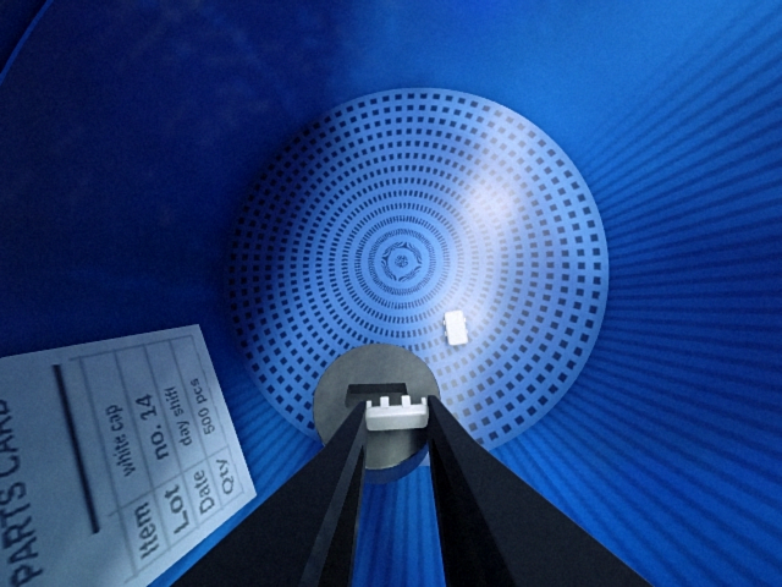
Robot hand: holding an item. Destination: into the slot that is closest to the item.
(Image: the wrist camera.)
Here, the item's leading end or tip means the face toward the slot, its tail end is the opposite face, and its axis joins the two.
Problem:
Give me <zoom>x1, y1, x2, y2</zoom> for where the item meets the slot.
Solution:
<zoom>330, 380, 500, 550</zoom>
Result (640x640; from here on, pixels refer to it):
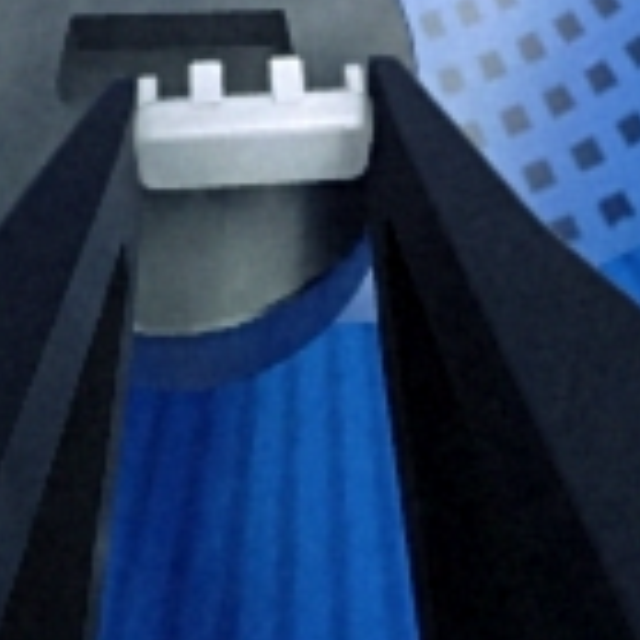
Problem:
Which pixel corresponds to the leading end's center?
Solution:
(252, 157)
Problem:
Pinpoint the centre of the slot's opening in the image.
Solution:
(177, 55)
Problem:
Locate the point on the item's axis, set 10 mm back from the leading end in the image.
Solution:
(252, 116)
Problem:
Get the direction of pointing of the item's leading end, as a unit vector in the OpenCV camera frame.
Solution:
[0.01, 0.73, 0.68]
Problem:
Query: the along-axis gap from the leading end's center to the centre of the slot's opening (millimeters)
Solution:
3
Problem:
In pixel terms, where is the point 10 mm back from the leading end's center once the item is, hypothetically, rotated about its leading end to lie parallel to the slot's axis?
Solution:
(252, 118)
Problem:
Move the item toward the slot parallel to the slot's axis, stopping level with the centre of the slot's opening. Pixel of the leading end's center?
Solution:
(251, 166)
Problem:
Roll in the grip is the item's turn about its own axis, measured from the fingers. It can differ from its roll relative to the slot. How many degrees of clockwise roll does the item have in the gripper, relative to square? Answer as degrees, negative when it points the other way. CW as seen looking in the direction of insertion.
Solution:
-3.5
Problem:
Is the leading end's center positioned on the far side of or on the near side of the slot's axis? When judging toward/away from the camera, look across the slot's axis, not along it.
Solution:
near side
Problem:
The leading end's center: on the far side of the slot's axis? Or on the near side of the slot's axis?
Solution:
near side
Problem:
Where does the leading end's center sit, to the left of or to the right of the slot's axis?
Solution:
right
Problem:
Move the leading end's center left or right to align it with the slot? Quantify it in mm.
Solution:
8 mm left
